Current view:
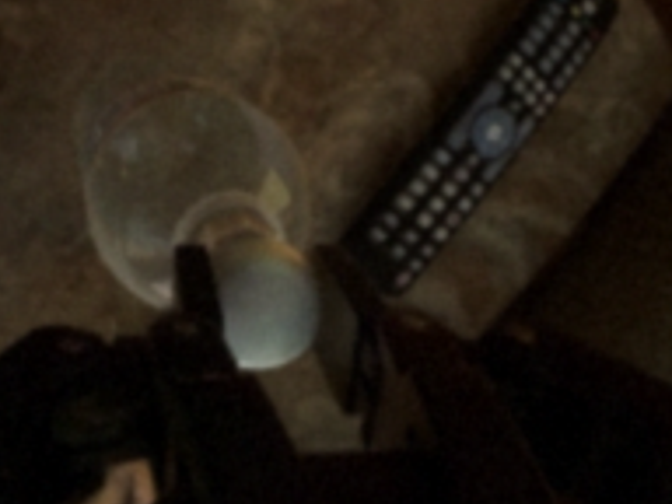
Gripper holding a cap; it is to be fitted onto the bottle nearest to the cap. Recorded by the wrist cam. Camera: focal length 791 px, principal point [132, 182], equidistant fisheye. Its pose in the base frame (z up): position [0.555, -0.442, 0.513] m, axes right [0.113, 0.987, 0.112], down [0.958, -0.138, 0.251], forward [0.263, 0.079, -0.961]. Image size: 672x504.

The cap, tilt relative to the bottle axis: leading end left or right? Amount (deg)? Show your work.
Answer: Leading end at [255, 296]
10 mm back along its center line: [263, 313]
If it were straight, that would be at [268, 314]
The difference has a component of 4.6 px left
At about 4.63 px/mm, that's 4.6 / 4.63 = 1.0 mm
Its rear end leans asin(1.0 / 10) = 6° that way, so its leading end points right
=> right, 6°
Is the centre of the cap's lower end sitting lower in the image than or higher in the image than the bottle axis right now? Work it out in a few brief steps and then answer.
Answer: Leading end at [255, 296], bottle at [242, 266]
Gap along the axis ≈ 9.4 mm
Pushed straight on, it lands at [245, 280]
Its miss has a component of 14.1 px toward the bottom of the picture
Scale that way ≈ 4.06 px/mm
Offset = 14.1 / 4.06 = 3.5 mm
=> lower
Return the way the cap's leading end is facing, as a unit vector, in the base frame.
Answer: [0.04, 0.10, -0.99]
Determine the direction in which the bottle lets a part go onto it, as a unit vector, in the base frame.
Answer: [0.00, 0.00, -1.00]
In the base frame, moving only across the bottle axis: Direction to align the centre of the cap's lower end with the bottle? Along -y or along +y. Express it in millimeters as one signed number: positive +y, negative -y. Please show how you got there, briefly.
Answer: Move right ≈ -0.8 mm, along [0.11, 0.99, 0.00]
Move toward the bottom of the picture ≈ -3.5 mm, along [0.99, -0.11, 0.00]
y: -0.8 × 0.99 + -3.5 × -0.11 = -0.4 mm
=> -0.4
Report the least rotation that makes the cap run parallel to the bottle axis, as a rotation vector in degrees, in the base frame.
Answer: [-5, 3, 0]
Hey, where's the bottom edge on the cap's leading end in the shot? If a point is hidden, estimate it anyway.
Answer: [252, 351]
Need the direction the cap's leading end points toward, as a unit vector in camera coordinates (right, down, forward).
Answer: [-0.01, -0.22, 0.98]
